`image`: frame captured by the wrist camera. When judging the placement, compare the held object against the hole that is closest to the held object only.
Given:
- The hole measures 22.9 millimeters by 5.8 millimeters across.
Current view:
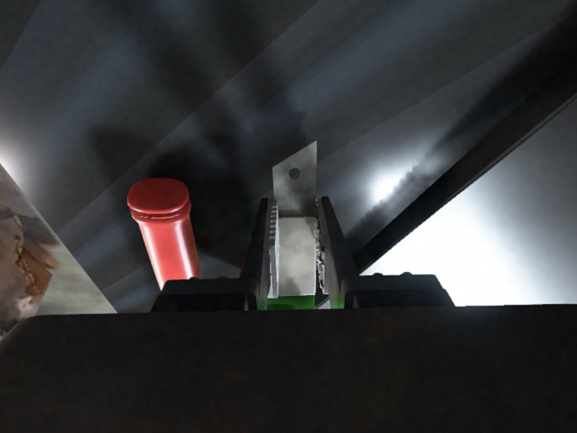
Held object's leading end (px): [296, 295]
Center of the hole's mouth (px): [277, 309]
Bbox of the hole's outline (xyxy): [255, 303, 298, 314]
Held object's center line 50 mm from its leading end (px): [297, 216]
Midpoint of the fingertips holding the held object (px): [295, 220]
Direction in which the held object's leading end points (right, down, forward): [0.01, 0.83, 0.55]
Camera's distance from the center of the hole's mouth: 19.4 cm
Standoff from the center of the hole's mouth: 8.4 mm
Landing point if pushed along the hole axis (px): [294, 302]
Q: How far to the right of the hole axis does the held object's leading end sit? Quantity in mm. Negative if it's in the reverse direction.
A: 8.0
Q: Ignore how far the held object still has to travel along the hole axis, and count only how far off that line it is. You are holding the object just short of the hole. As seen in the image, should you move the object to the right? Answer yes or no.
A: No
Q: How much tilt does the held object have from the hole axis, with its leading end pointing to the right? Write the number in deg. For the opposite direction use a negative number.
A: 10
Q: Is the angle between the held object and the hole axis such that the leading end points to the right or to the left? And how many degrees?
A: Right, 10 deg
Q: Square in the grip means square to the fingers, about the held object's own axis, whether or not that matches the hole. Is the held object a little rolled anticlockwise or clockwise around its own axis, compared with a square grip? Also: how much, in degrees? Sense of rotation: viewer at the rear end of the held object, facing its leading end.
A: Anticlockwise, 1 deg
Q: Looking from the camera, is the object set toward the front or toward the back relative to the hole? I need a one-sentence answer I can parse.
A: It is set toward the back.
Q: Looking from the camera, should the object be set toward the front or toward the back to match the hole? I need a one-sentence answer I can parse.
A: It should be set toward the front.
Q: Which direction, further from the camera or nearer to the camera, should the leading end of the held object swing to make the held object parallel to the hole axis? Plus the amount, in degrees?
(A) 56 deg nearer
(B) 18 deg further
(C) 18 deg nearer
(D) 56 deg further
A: B
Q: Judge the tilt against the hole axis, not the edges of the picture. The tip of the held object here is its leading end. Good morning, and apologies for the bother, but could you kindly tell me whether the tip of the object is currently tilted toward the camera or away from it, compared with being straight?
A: Toward
